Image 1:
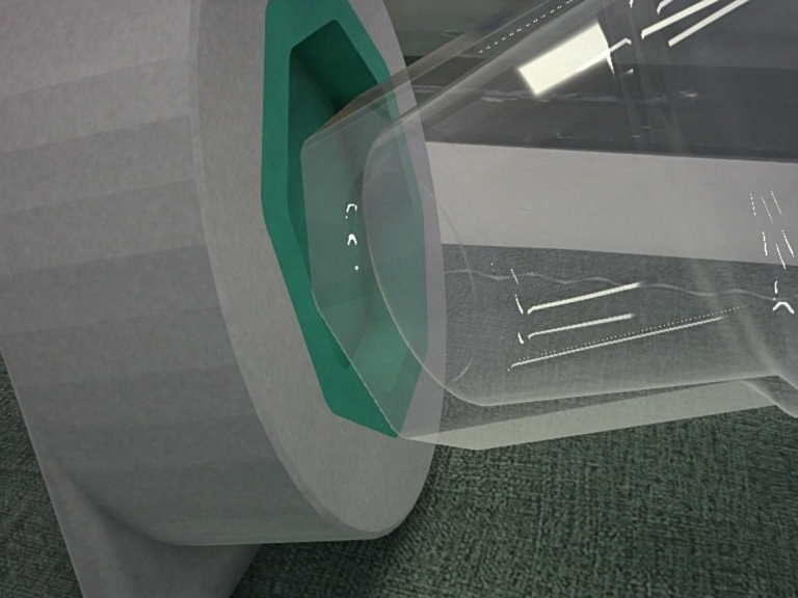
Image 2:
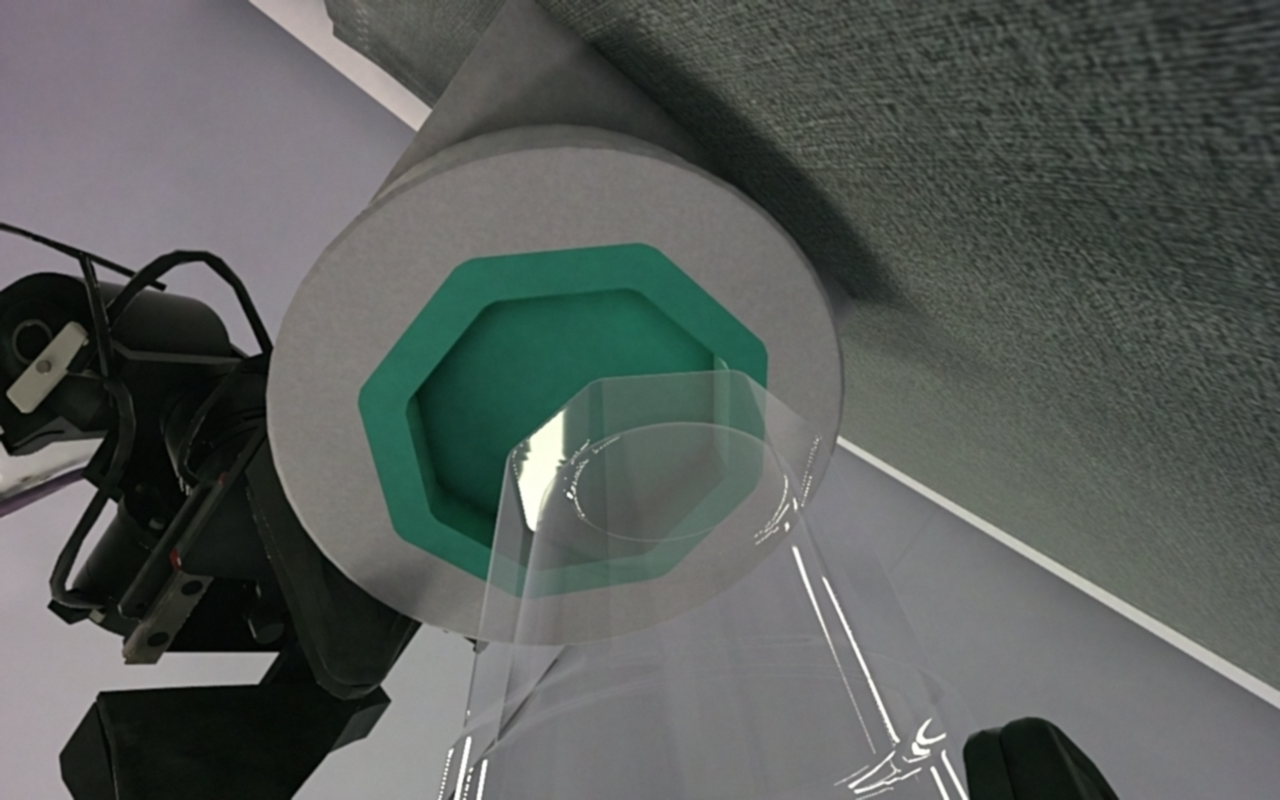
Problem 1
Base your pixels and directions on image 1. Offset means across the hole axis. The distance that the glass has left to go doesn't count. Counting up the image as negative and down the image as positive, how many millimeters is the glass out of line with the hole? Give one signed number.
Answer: +13.3 mm
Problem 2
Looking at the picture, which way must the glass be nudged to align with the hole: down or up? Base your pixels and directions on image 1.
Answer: Up
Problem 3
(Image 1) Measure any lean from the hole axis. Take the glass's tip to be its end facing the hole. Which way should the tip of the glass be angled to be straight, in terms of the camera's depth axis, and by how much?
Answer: Toward the camera, 13°
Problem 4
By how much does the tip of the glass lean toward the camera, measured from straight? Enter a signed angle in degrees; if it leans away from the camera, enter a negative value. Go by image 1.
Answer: -13°
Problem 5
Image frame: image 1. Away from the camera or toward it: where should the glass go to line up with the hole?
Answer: Away from it
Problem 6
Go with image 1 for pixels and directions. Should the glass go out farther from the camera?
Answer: Yes
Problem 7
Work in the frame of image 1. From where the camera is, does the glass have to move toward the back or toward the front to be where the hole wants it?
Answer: back
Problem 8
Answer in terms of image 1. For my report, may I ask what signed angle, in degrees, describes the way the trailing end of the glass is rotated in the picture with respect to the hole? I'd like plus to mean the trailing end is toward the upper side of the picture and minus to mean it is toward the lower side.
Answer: +11°
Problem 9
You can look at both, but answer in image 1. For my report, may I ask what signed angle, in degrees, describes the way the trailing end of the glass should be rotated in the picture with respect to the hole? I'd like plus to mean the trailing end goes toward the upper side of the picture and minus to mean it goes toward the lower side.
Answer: -11°
